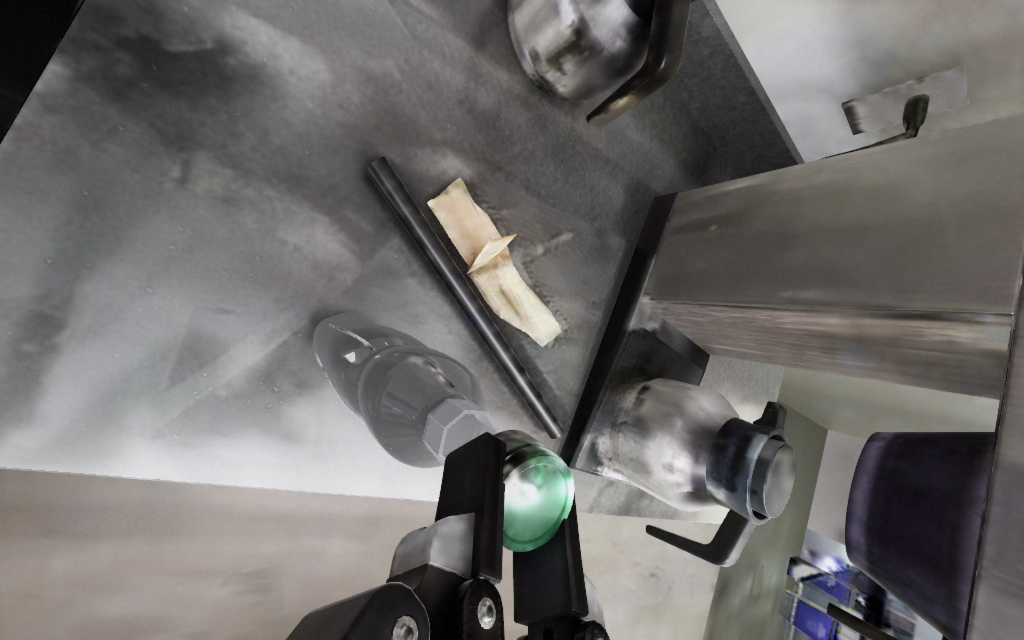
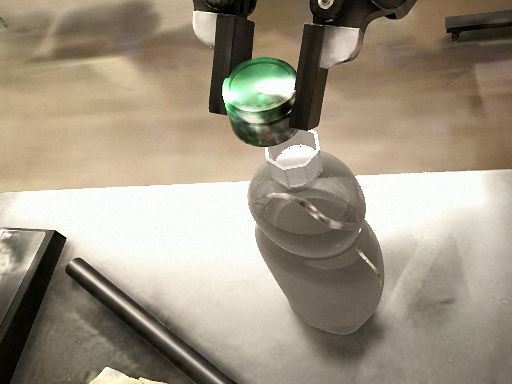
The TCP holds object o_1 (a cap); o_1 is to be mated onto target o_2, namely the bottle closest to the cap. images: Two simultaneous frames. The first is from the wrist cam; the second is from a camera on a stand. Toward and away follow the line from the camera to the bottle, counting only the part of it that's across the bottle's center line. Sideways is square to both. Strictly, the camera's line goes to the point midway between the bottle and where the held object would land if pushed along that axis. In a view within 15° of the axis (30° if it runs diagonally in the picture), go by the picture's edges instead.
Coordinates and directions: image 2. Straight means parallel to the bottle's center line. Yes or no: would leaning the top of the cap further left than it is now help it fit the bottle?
yes

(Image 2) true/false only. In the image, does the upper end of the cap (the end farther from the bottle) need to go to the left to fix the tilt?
true

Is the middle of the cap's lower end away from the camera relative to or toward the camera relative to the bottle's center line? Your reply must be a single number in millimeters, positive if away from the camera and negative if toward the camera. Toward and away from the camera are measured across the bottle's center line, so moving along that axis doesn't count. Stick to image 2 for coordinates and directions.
+6.3

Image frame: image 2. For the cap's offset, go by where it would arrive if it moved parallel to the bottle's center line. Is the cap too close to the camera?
No.
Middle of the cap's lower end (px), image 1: (504, 472)
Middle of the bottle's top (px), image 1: (470, 442)
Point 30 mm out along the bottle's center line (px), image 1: (515, 478)
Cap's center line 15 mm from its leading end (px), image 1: (526, 495)
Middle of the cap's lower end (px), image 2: (266, 118)
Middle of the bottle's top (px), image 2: (291, 145)
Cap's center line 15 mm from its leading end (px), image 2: (262, 92)
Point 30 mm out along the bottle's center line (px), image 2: (279, 98)
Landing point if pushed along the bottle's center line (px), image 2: (273, 139)
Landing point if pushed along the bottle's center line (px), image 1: (484, 456)

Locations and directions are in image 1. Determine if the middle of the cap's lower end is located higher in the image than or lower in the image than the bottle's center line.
Lower
